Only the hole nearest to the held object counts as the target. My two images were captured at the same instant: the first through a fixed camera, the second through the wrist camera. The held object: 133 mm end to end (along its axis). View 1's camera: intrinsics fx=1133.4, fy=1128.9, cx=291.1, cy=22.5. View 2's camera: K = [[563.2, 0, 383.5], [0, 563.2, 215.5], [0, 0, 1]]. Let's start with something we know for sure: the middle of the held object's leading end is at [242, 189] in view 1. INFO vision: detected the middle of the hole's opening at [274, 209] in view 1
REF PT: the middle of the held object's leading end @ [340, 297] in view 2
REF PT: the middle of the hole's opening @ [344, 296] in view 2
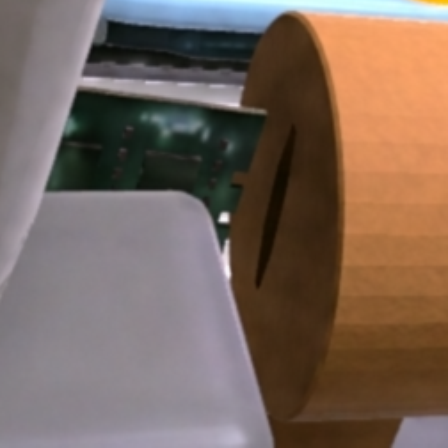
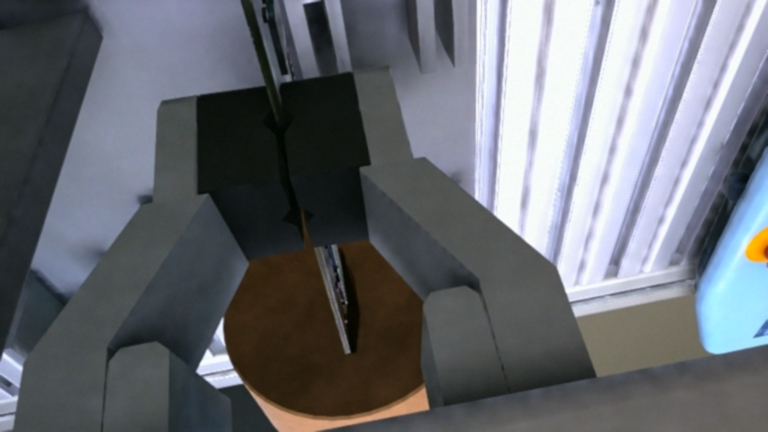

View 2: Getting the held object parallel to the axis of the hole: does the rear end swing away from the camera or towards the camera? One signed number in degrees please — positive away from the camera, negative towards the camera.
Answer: +5

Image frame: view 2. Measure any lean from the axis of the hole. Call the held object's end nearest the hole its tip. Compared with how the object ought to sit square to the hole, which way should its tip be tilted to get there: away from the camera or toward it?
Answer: Toward it

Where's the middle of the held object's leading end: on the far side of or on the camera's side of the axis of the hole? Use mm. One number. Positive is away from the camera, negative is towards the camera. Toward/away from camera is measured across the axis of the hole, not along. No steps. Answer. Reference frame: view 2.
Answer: -4

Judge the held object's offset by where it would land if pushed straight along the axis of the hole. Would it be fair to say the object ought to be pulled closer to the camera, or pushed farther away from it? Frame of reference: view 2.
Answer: pushed

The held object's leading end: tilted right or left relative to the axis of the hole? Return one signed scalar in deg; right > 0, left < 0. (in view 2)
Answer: -1
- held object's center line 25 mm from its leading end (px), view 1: [81, 171]
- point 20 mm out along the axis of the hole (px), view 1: [149, 207]
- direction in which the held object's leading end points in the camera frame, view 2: [0.07, 0.60, 0.80]
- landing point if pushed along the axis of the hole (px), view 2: [344, 311]
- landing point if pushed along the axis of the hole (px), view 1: [280, 189]

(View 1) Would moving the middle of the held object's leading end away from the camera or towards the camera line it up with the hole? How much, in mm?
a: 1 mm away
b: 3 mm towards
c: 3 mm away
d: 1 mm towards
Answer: c
